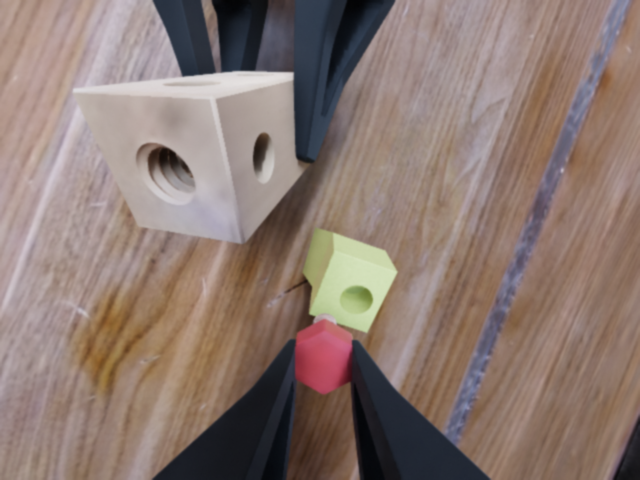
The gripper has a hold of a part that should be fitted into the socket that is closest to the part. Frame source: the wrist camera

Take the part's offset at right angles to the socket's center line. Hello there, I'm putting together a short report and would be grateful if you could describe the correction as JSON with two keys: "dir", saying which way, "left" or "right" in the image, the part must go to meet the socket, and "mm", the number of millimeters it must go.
{"dir": "right", "mm": 16.7}
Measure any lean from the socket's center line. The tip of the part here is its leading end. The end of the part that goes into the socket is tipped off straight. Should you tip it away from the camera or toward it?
toward
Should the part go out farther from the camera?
No
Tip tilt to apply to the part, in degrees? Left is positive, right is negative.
-2°
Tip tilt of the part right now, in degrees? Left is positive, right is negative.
+2°
